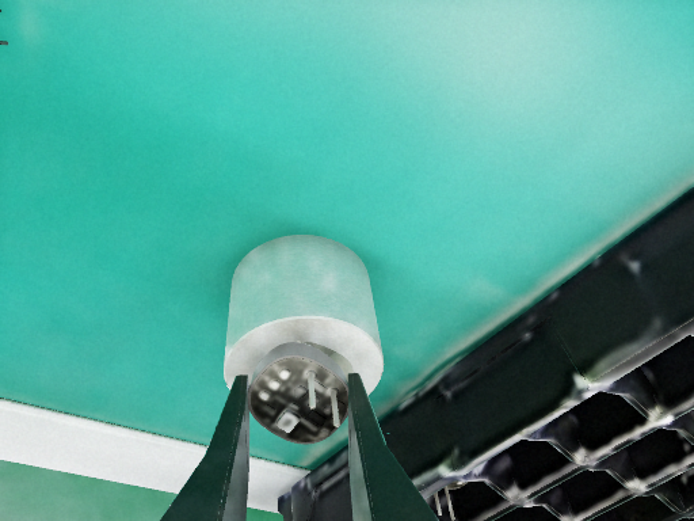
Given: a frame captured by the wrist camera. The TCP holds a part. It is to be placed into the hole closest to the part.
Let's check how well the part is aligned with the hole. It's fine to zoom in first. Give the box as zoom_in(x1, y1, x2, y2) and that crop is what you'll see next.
zoom_in(130, 280, 370, 520)
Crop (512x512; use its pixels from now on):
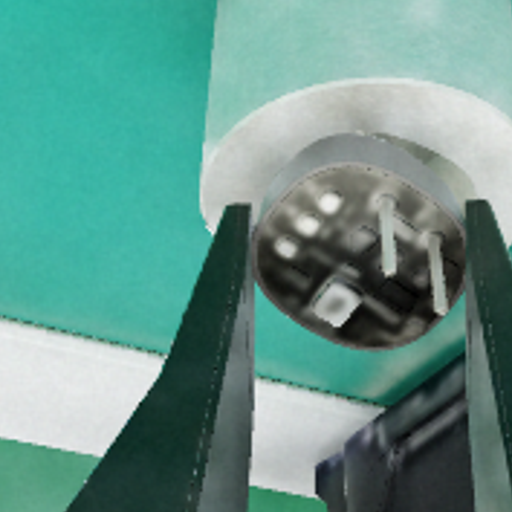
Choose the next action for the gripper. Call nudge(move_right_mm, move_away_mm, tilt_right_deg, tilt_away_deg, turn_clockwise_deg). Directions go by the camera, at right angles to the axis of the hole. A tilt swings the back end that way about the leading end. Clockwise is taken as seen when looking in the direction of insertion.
nudge(1.6, 2.6, 0, 23, 0)
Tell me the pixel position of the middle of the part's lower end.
x=361, y=218
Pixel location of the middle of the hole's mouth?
x=372, y=200
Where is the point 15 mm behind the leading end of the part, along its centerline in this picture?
x=362, y=279
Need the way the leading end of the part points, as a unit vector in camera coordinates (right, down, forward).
[-0.09, -0.30, 0.95]
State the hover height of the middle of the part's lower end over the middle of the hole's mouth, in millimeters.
5.1
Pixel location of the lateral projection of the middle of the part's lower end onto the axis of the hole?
x=374, y=229
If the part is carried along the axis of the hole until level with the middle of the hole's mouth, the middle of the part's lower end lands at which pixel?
x=360, y=188
